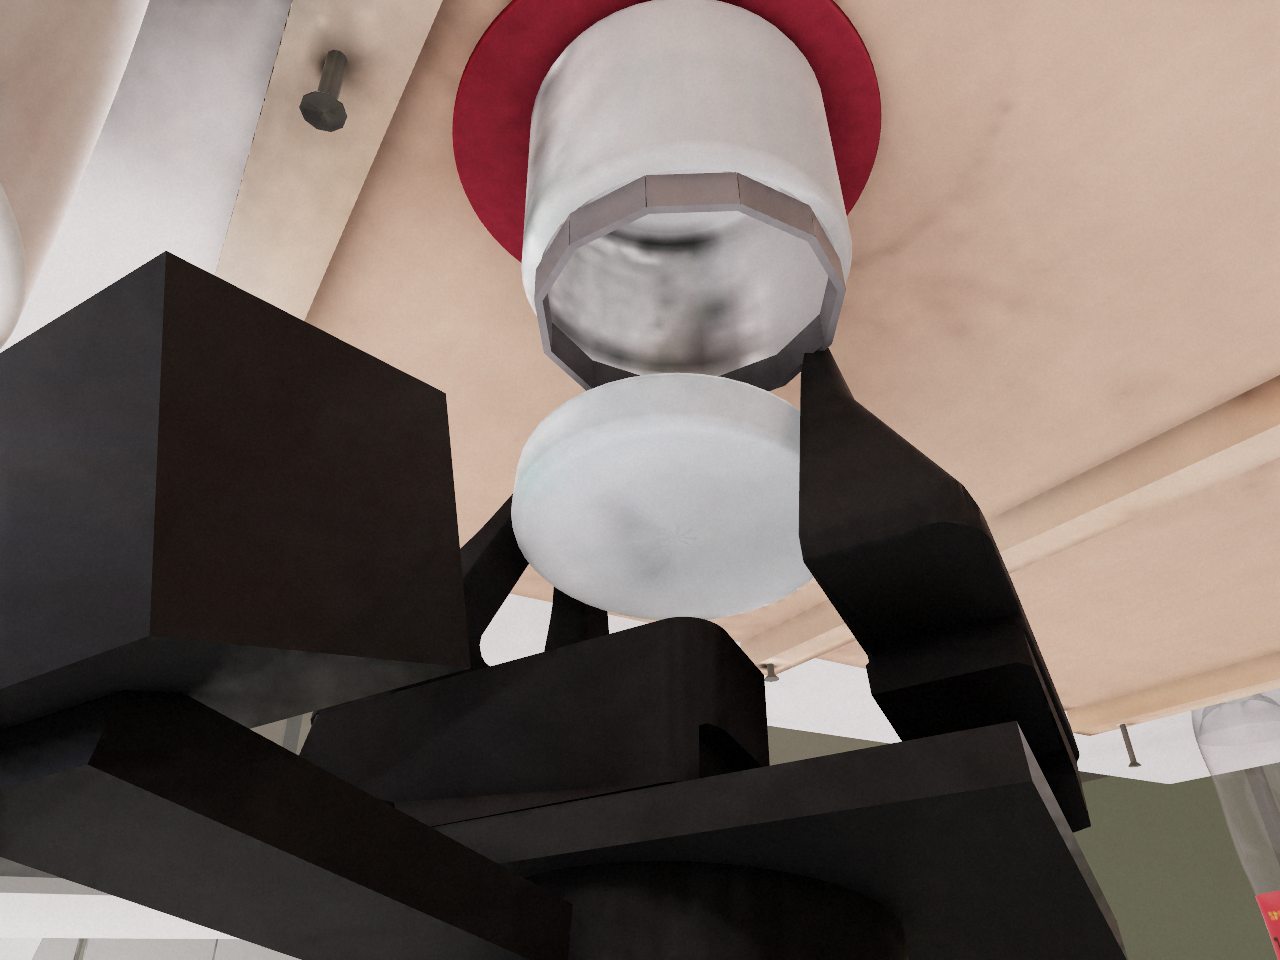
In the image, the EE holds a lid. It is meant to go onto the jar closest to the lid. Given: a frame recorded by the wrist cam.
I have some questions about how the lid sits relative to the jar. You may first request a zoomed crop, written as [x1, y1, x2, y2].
[470, 50, 1020, 600]
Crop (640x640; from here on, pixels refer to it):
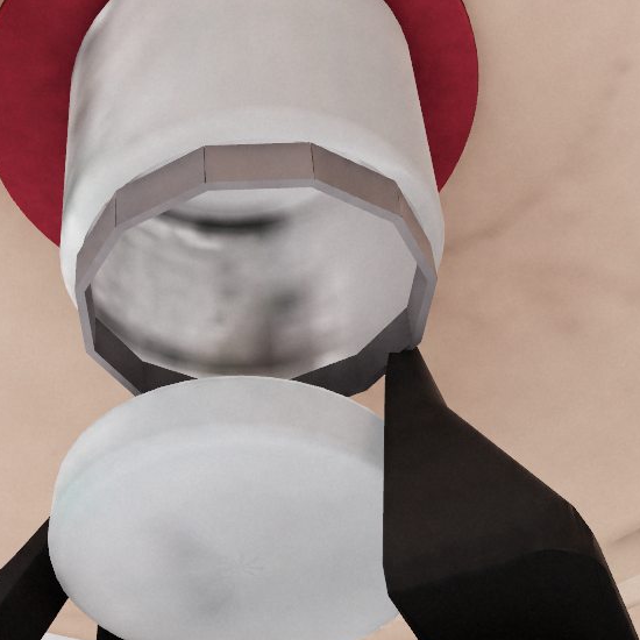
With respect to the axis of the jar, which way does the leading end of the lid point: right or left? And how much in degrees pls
right, 2 degrees
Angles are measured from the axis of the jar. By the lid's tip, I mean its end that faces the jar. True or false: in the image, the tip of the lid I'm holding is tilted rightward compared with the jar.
True
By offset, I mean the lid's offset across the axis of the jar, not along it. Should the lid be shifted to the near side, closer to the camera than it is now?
Yes
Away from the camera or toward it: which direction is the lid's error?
Away from the camera.
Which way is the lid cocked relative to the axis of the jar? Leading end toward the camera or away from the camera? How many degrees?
away, 10 degrees
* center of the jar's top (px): (254, 316)
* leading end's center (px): (239, 513)
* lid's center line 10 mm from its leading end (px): (239, 562)
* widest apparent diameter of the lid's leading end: 375 px
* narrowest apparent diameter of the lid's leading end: 242 px
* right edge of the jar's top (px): (435, 304)
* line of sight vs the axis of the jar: 49 degrees
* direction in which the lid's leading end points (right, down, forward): [0.03, -0.76, 0.65]
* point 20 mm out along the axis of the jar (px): (261, 425)
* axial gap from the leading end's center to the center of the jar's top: 19.2 mm
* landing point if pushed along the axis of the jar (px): (235, 417)
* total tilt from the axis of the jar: 11 degrees
